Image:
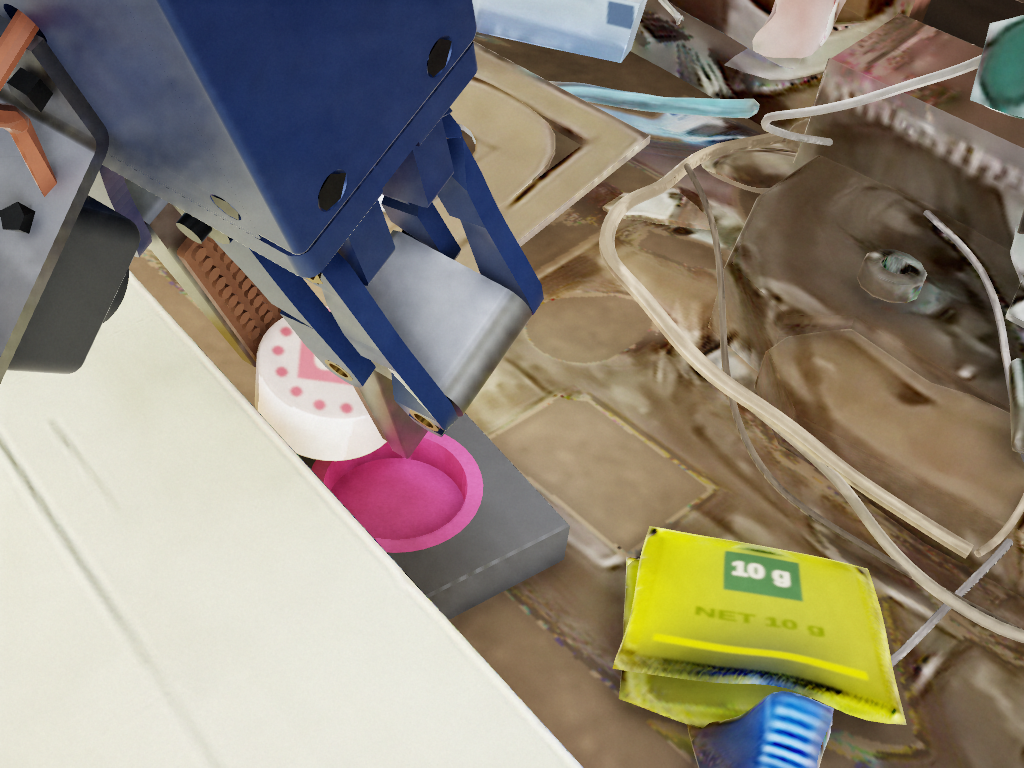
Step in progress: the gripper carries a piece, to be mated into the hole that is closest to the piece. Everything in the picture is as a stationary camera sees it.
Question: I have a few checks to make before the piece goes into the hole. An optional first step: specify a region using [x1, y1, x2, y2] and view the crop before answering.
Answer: [110, 220, 640, 750]
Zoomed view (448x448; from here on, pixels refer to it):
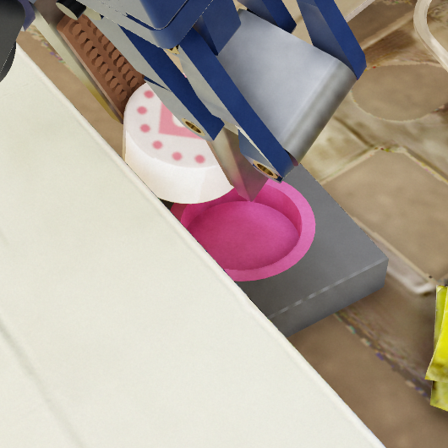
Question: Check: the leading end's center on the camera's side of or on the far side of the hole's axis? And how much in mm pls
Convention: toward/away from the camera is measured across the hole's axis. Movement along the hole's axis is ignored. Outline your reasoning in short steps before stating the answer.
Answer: Leading end at x=185, y=153, hole at x=241, y=223
Gap along the axis ≈ 25.8 mm
Pushed straight in, it lands at x=187, y=216
Its miss has a component of 7.8 px away from the camera
Scale that way ≈ 2.45 px/mm
Offset = 7.8 / 2.45 = 3.2 mm
Answer: far side, 3.2 mm
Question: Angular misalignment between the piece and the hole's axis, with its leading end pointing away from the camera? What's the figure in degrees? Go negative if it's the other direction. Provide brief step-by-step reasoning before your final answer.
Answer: If it were straight, the piece would be seen about 47° from end-on
It's seen about 39° from end-on
Its top leans 47 - 39 = 8° towards the camera, so its leading end points away from the camera
Answer: 8
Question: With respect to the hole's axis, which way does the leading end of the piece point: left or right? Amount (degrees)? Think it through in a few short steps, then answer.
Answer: Leading end at x=185, y=153
10 mm back along its center line: x=188, y=130
If it were straight, that would be at x=184, y=127
The difference has a component of 4.5 px right
At about 3.69 px/mm, that's 4.5 / 3.69 = 1.2 mm
Its top leans asin(1.2 / 10) = 7° that way, so its leading end points left
Answer: left, 7 degrees
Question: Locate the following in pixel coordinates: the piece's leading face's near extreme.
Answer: x=183, y=203
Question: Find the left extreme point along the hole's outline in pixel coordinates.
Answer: x=180, y=224
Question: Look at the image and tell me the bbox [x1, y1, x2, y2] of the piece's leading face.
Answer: [122, 108, 246, 203]
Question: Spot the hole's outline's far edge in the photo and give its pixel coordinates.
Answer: x=240, y=180
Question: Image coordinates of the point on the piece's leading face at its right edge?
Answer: x=246, y=157
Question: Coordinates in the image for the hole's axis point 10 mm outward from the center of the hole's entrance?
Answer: x=242, y=200
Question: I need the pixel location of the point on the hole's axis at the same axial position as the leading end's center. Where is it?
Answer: x=243, y=161
